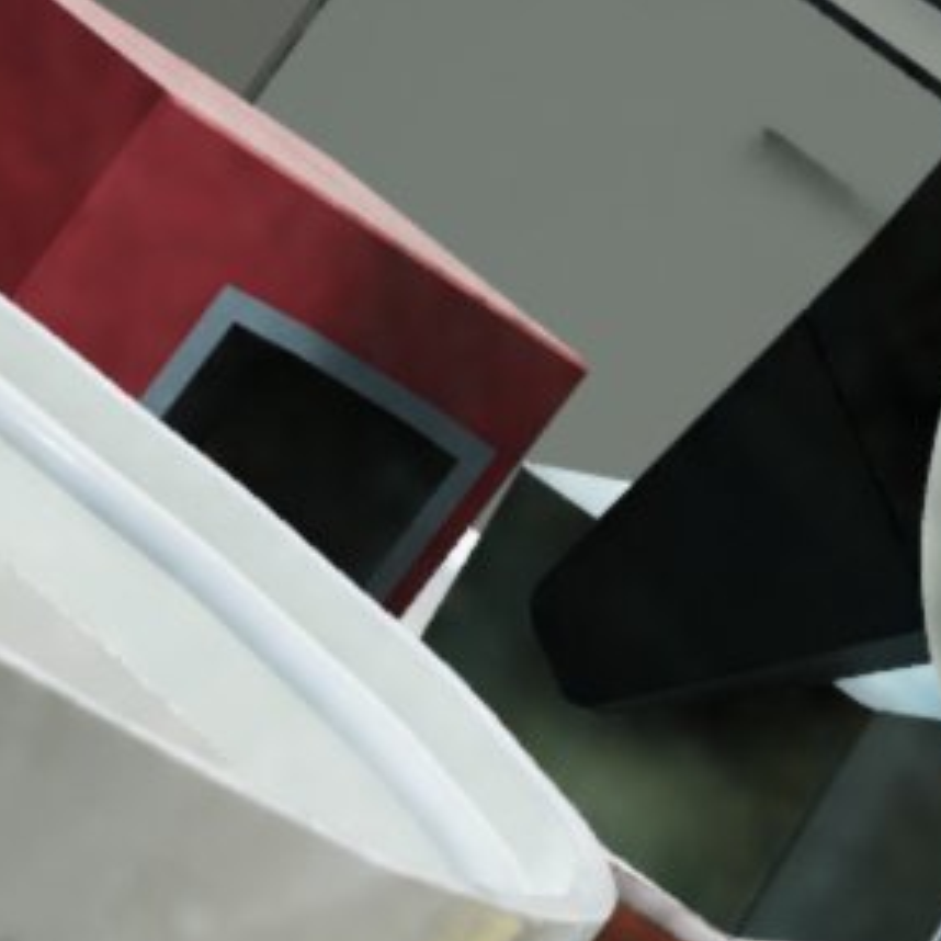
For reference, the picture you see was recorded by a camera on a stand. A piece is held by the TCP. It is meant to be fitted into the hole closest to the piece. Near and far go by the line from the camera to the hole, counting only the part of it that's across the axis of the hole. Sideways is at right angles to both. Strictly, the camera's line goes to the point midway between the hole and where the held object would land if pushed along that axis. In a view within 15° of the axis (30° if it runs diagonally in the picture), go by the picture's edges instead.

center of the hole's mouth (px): x=267, y=501
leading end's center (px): x=555, y=592
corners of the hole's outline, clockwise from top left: x=236, y=317, x=462, y=456, x=296, y=675, x=63, y=547
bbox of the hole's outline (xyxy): [63, 317, 462, 675]
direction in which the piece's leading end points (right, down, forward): [-0.71, -0.54, 0.46]
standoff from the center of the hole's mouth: 31.3 mm
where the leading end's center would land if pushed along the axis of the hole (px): x=310, y=389
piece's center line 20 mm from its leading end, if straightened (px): x=718, y=727
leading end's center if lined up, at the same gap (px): x=508, y=704

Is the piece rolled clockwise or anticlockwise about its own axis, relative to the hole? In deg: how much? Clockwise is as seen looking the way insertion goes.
9 deg anticlockwise

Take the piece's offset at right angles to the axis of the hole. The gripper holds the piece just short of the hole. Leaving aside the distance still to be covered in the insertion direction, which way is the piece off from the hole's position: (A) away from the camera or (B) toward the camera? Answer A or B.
B

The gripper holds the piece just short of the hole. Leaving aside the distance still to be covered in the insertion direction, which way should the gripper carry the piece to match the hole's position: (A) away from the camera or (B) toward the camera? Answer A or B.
A

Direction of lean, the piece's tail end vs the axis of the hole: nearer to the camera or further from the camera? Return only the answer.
further

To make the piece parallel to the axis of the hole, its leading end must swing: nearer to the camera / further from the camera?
further

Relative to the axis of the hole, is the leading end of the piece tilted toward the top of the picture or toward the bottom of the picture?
down

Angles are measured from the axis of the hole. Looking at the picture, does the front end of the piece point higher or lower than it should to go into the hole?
lower

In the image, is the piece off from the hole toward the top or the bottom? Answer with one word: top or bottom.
top

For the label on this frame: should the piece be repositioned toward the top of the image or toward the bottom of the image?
Bottom

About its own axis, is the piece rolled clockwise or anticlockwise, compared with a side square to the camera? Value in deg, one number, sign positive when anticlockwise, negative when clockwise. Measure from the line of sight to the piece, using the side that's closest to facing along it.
11

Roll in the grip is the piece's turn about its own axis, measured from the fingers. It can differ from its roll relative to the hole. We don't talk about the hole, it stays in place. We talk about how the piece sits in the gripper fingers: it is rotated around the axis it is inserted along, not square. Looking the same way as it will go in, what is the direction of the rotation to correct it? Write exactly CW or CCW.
CW

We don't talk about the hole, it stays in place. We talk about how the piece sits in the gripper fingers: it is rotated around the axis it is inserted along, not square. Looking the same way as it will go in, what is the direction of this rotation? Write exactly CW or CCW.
CCW
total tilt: 8 deg
